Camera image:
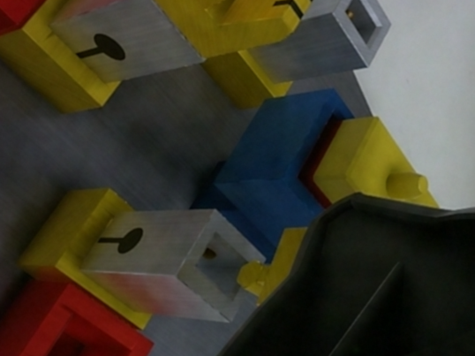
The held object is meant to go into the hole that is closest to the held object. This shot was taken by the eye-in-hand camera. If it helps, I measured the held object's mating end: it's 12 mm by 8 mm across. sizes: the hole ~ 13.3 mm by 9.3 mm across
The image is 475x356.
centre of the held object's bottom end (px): [255, 282]
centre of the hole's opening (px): [224, 266]
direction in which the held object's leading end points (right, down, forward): [-0.73, -0.01, 0.68]
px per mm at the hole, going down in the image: 3.9
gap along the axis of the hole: 3.3 mm
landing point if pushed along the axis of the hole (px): [247, 282]
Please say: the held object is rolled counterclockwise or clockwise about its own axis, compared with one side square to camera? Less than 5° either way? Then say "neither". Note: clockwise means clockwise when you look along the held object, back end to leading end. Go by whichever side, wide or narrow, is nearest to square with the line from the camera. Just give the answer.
clockwise
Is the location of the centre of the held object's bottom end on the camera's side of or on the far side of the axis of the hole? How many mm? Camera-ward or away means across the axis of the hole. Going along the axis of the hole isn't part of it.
far side, 8.3 mm
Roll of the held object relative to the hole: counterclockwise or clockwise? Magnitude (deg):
counterclockwise, 11°
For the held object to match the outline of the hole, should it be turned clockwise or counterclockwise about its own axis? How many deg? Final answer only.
clockwise, 11°
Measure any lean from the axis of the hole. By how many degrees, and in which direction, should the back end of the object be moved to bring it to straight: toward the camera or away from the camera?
7°, away from the camera
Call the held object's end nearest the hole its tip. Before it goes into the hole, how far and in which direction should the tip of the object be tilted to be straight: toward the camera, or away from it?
7° toward the camera
